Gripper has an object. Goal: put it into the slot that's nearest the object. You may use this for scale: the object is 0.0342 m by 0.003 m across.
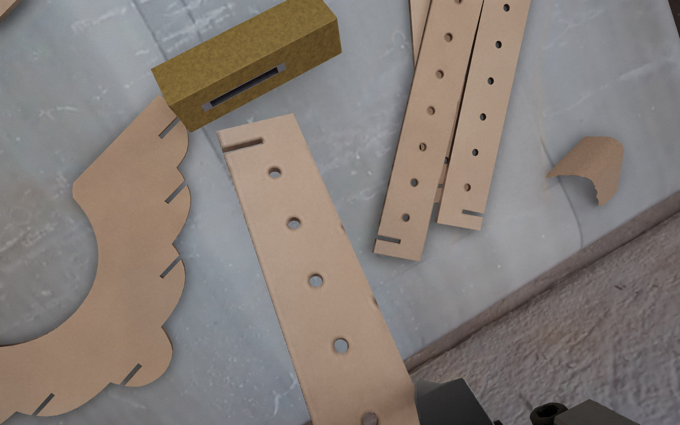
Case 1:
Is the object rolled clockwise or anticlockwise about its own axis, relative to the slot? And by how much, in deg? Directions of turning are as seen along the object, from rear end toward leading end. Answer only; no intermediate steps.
14° clockwise
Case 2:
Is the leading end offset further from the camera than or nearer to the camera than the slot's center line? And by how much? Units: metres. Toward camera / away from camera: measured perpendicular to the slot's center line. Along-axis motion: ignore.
0.0009 m nearer
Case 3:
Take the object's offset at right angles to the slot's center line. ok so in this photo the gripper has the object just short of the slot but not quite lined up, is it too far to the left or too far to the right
too far to the left
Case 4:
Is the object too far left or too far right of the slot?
left
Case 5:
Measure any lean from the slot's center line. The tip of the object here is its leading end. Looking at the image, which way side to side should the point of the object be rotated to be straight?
Left
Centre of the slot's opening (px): (244, 86)
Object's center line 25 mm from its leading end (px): (273, 169)
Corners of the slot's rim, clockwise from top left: (209, 102), (276, 66), (278, 72), (212, 107)
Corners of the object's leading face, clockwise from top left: (215, 131), (292, 113), (292, 117), (217, 135)
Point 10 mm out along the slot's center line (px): (253, 101)
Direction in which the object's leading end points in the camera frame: [-0.38, -0.84, 0.38]
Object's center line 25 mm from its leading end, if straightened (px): (280, 166)
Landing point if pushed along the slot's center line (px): (235, 90)
